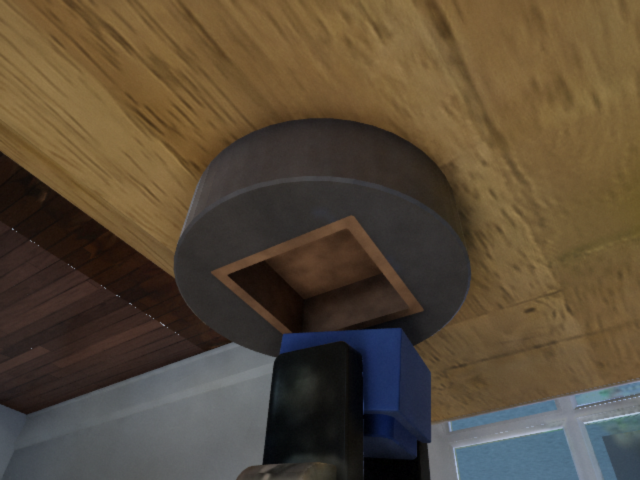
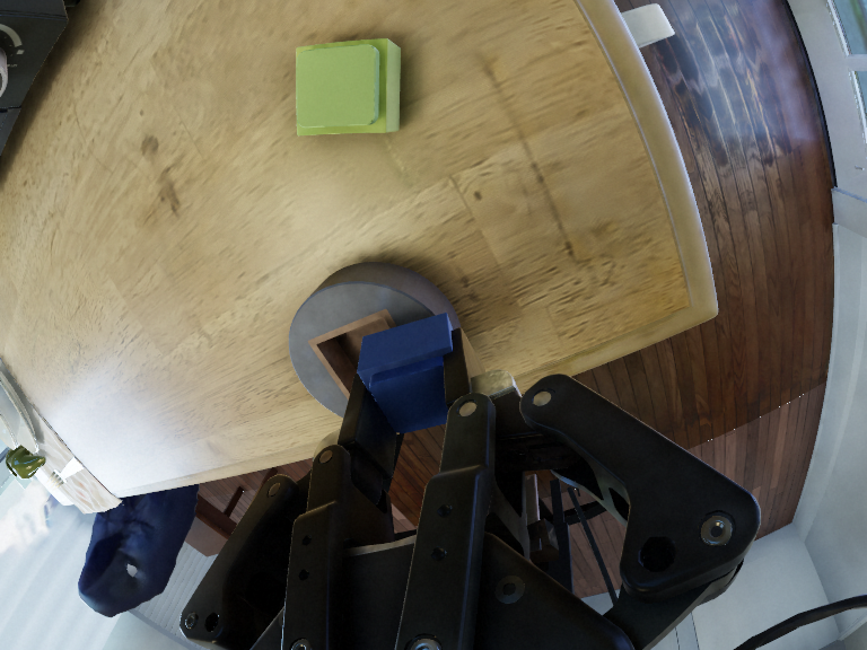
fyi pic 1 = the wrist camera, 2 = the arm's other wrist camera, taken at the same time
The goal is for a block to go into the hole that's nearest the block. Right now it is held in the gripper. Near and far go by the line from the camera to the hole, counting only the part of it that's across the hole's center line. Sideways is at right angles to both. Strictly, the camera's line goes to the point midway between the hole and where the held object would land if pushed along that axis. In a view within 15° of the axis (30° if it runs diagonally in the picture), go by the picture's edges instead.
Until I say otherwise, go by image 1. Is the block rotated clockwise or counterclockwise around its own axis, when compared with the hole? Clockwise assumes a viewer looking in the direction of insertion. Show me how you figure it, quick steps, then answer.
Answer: Across its leading end, its midline runs from (307, 355) to (417, 351)
Matched to the hole, that would run from (311, 357) to (414, 348)
So it's rolled about 9° clockwise
Answer: clockwise
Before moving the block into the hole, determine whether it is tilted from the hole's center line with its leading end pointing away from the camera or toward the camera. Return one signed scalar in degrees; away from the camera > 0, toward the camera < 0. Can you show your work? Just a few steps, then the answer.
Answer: Leading end at (359, 353)
10 mm back along its center line: (357, 390)
If it were straight, that would be at (360, 387)
The difference has a component of 3.2 px away from the camera
At about 1.78 px/mm, that's 3.2 / 1.78 = 1.8 mm
Its back end leans asin(1.8 / 10) = 10° that way, so its leading end points toward the camera
Answer: -10
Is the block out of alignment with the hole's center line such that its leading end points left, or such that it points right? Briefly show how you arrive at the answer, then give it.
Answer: Leading end at (359, 353)
10 mm back along its center line: (357, 390)
If it were straight, that would be at (360, 387)
The difference has a component of 3.4 px left
At about 3.87 px/mm, that's 3.4 / 3.87 = 0.9 mm
Its back end leans asin(0.9 / 10) = 5° that way, so its leading end points right
Answer: right
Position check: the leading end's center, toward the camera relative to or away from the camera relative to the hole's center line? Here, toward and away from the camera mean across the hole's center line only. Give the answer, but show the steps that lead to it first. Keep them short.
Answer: Image 1: leading end at (359, 353), hole at (320, 291)
Image 2: leading end at (418, 357), hole at (369, 364)
Let g be the gap along the axis, d the offset away from image 1's camera, and s the offset to the right in image 1
s ≈ 10.3 mm
In image 1 it looks 16.1 mm out along the axis: 0.8 g + 0.6 d - 0.03 s = 16.1
In image 2 it looks 15.4 mm across the axis (right is positive): 0.93 d - 0.37 s = 15.4
Solving: g = 5.0 mm, d = 20.7 mm
Answer: away
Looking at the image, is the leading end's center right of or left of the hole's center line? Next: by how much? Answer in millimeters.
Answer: right, 10.3 mm
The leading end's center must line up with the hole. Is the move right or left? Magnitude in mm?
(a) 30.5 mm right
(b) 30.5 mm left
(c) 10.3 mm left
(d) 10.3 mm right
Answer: c
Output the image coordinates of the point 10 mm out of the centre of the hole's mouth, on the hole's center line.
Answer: (319, 326)
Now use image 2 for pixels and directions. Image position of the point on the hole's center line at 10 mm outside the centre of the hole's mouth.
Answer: (362, 379)
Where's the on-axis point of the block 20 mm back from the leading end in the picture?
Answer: (418, 395)
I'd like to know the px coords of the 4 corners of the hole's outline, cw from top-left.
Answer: (316, 344), (383, 317), (423, 384), (357, 404)
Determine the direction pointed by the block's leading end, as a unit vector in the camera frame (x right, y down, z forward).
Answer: [-0.04, -0.57, 0.82]
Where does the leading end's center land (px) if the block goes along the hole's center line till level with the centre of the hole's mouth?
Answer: (420, 350)
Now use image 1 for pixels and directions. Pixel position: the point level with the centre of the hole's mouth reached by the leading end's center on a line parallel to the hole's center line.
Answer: (359, 337)
